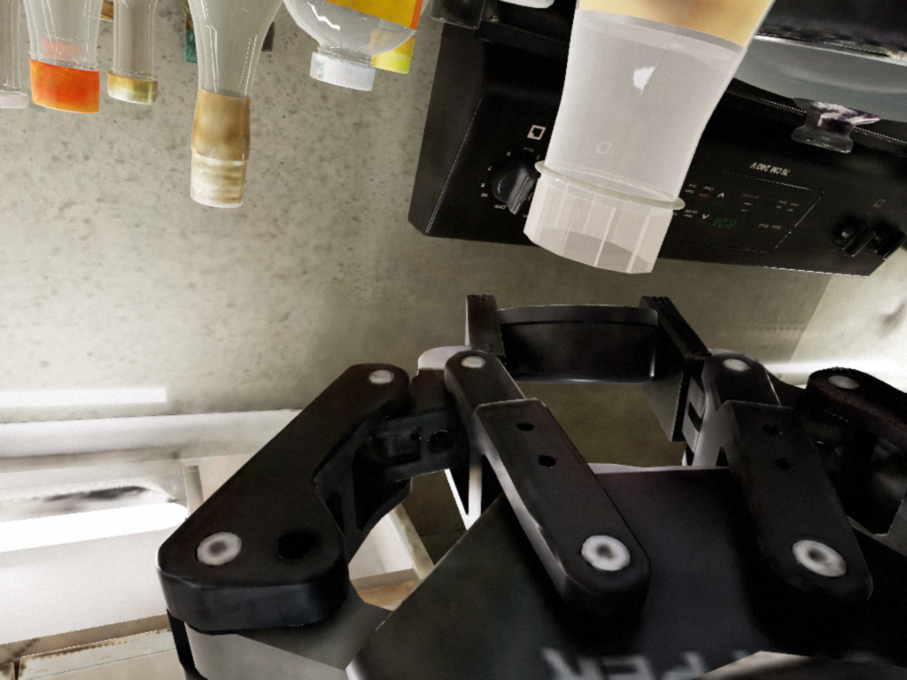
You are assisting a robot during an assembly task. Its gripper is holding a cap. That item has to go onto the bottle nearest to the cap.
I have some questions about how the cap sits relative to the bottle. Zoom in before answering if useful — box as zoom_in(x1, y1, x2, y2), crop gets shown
zoom_in(440, 160, 770, 490)
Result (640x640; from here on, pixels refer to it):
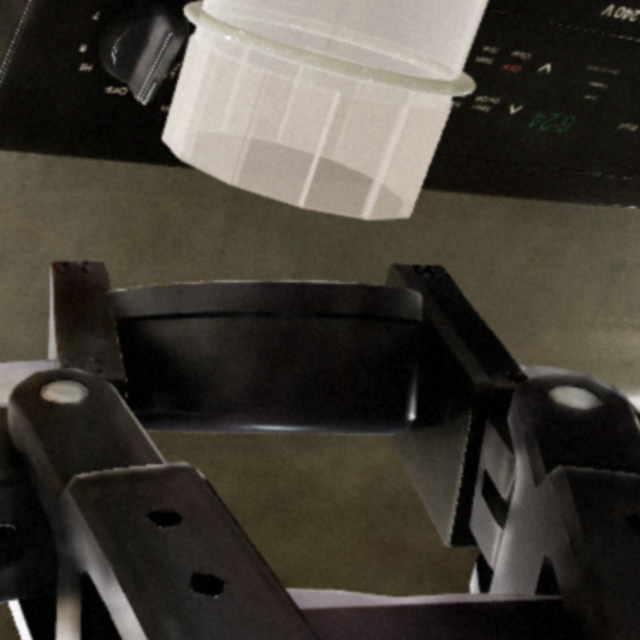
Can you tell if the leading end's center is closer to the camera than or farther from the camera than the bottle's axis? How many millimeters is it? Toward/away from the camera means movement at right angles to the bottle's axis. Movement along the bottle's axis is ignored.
closer, 14.6 mm
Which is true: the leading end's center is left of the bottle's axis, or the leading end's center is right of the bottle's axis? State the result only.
right
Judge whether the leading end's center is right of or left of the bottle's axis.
right
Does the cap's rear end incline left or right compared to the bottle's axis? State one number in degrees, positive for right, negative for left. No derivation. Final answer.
+18.2
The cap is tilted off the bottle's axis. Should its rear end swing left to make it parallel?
yes
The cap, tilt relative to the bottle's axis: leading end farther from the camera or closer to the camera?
farther
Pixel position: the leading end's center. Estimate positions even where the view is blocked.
(256, 295)
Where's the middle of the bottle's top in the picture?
(287, 171)
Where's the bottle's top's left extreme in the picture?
(164, 134)
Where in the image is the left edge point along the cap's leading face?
(99, 296)
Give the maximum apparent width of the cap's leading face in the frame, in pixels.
323 px
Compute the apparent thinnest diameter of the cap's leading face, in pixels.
28 px
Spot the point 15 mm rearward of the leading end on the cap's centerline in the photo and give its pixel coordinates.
(256, 410)
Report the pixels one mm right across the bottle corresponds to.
7.4
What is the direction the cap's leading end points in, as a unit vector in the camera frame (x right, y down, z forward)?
[0.01, -1.00, 0.04]
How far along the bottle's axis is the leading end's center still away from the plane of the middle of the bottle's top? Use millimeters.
13.6 mm
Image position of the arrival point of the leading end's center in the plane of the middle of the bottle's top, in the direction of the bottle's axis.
(289, 198)
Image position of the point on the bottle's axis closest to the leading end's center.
(257, 261)
